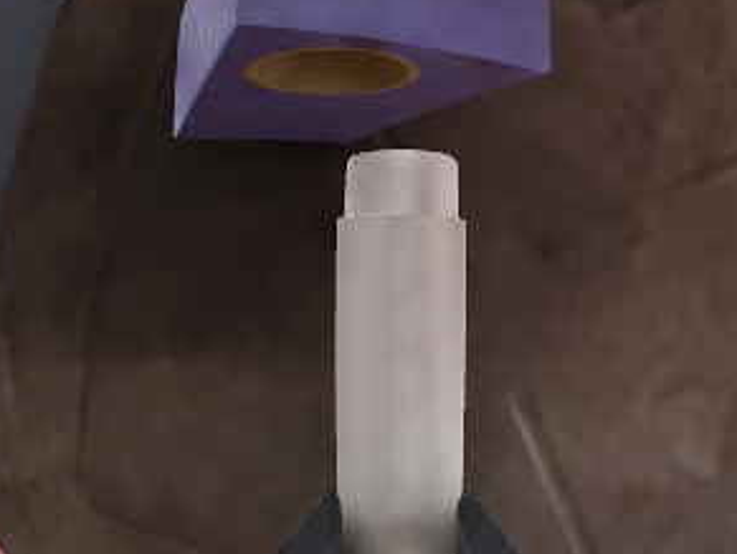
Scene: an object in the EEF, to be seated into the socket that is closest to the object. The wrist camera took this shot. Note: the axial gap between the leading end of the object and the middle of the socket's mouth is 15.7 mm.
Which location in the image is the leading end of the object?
(402, 159)

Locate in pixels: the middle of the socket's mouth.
(331, 74)

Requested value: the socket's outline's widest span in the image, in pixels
160 px

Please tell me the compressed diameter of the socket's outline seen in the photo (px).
43 px

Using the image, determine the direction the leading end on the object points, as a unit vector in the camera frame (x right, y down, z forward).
[0.01, -0.99, -0.15]

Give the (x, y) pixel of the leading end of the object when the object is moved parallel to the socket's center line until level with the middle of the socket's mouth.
(403, 73)

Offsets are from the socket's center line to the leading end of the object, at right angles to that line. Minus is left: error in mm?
12.5 mm

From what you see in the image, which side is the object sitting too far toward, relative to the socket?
The right

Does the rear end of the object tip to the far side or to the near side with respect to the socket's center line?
near side

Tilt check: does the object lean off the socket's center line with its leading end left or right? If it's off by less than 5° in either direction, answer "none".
none
